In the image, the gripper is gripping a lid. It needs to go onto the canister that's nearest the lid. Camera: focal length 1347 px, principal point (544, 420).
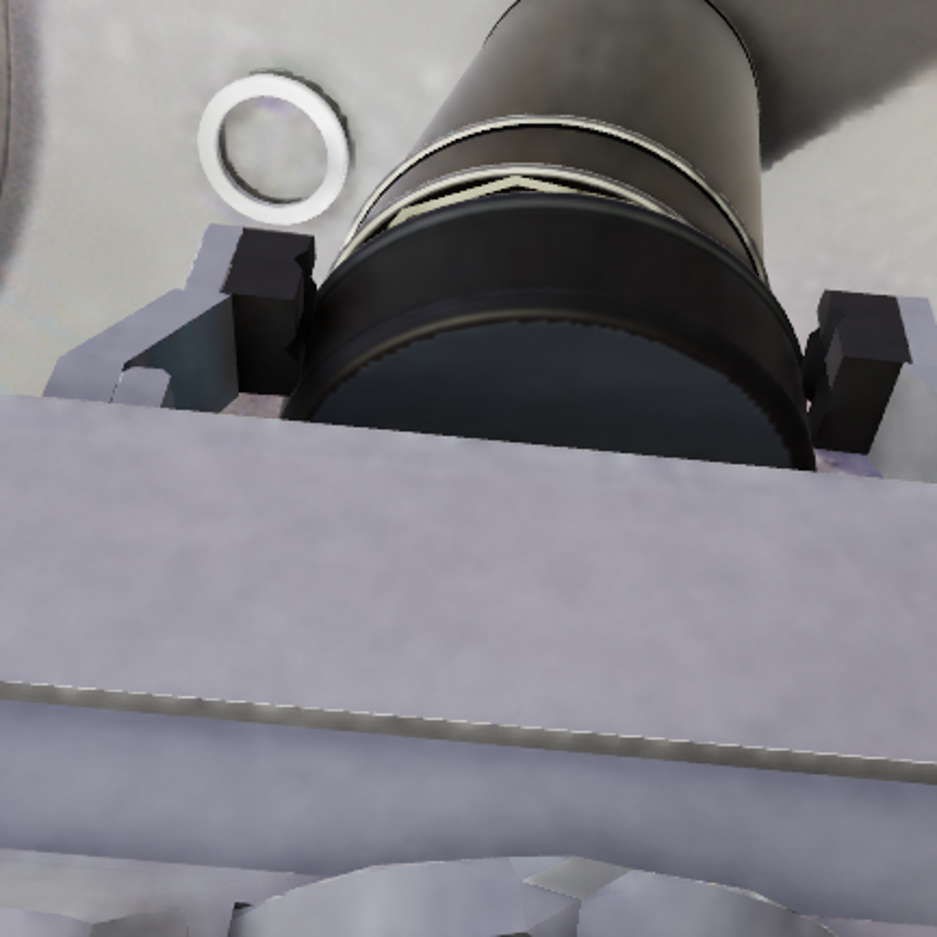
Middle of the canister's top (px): (533, 391)
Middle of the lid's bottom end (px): (545, 407)
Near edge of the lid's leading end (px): (619, 198)
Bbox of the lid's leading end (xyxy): [288, 189, 804, 574]
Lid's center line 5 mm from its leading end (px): (544, 429)
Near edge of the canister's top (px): (595, 174)
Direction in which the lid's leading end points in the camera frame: [0.02, -0.69, 0.73]
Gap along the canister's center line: 12.8 mm
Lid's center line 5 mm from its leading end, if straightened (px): (541, 422)
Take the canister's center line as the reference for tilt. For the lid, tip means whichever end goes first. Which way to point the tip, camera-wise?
Away from the camera.
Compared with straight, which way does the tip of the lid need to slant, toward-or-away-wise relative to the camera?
Away from the camera
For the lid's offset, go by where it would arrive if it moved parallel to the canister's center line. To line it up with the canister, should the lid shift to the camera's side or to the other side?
the other side
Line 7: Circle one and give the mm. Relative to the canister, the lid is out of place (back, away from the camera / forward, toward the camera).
Forward, toward the camera, 4.8 mm
